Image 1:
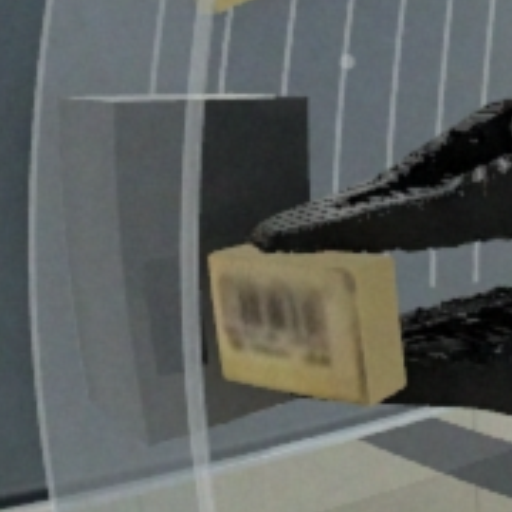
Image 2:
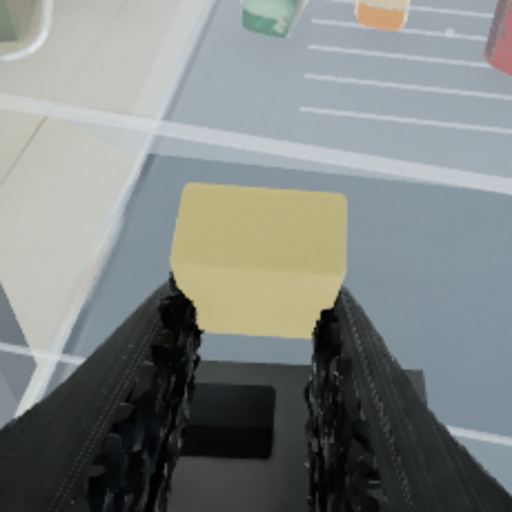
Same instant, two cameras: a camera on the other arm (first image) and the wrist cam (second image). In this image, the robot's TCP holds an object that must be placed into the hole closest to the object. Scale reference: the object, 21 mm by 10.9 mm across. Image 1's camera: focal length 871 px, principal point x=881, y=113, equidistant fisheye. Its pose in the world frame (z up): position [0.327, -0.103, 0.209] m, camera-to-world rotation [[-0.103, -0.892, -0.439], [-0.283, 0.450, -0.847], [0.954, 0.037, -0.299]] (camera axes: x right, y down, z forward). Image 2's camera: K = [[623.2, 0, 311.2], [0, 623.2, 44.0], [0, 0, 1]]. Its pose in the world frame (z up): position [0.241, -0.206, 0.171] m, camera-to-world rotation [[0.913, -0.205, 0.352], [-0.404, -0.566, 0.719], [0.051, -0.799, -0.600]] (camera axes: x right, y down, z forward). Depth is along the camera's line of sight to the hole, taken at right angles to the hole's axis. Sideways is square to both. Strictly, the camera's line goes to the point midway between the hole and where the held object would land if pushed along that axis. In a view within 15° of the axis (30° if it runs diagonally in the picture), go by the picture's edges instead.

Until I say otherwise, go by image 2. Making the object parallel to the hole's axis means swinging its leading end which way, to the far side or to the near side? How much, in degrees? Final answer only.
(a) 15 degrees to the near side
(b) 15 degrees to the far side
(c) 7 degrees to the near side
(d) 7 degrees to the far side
a
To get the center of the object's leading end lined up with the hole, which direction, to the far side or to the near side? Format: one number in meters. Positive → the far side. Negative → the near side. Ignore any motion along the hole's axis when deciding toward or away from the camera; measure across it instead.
-0.003
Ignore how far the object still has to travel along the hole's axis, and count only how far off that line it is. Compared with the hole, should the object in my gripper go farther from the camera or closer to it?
It should go closer to the camera.
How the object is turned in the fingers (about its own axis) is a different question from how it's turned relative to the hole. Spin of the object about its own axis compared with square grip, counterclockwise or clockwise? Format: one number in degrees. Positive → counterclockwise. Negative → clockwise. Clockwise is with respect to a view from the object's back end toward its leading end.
0
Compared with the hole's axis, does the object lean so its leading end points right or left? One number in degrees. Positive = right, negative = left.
1
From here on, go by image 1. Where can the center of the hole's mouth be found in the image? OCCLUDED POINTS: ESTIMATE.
x=176, y=315
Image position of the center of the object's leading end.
x=234, y=310
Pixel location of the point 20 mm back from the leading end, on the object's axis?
x=322, y=323
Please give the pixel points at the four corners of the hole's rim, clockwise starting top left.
x=142, y=261, x=196, y=252, x=209, y=364, x=157, y=378
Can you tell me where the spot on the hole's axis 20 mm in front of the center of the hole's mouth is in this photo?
x=222, y=336
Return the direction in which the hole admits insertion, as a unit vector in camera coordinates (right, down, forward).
[-0.95, -0.04, 0.30]
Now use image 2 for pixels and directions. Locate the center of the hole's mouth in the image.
x=213, y=418
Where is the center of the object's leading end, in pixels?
x=259, y=300
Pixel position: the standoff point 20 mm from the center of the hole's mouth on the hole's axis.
x=208, y=367
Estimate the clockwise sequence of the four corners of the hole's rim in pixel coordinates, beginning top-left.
x=159, y=380, x=276, y=386, x=271, y=460, x=144, y=454
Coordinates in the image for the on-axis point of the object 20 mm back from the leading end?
x=260, y=259
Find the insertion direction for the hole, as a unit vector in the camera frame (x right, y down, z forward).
[-0.05, 0.80, 0.60]
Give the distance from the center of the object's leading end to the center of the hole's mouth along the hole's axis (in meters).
0.034 m
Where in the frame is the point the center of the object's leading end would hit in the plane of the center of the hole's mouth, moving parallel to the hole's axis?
x=259, y=396
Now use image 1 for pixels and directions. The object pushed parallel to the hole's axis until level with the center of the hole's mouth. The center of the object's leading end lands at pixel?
x=153, y=276
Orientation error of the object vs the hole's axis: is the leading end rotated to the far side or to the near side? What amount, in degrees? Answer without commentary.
Near side, 13 degrees
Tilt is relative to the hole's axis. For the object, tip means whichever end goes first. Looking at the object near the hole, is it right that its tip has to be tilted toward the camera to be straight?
No
